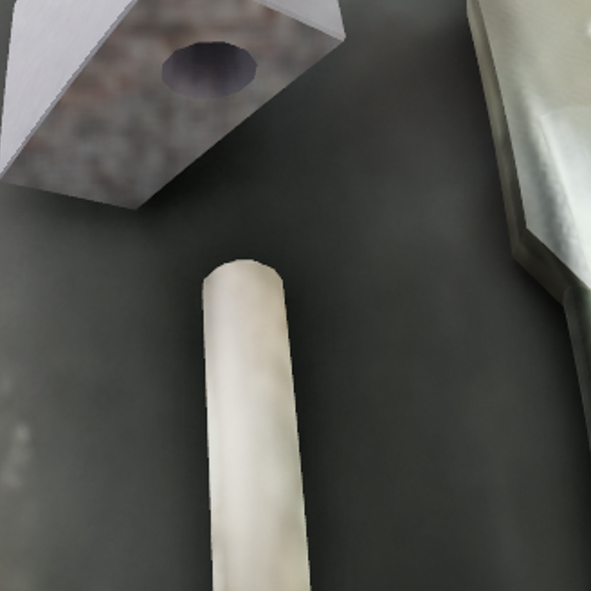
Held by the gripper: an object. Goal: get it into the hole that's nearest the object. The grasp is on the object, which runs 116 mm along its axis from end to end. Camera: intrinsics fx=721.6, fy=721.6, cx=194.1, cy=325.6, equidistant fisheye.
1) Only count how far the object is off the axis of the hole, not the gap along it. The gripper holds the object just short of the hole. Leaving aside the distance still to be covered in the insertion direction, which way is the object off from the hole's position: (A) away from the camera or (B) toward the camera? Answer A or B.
A
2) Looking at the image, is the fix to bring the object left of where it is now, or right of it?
The fix is to bring it left.
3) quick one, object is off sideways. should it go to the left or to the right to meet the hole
to the left
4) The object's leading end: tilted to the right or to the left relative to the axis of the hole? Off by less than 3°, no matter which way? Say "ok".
ok
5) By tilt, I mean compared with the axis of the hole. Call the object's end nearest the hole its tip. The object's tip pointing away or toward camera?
away
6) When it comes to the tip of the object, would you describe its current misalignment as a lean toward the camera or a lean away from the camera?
Away
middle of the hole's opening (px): (209, 71)
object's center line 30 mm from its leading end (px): (256, 509)
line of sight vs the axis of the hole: 53°
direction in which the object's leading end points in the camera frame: [-0.03, -0.86, 0.51]
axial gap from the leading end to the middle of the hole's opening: 19.5 mm
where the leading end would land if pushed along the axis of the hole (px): (231, 145)
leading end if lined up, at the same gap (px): (219, 220)
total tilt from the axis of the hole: 13°
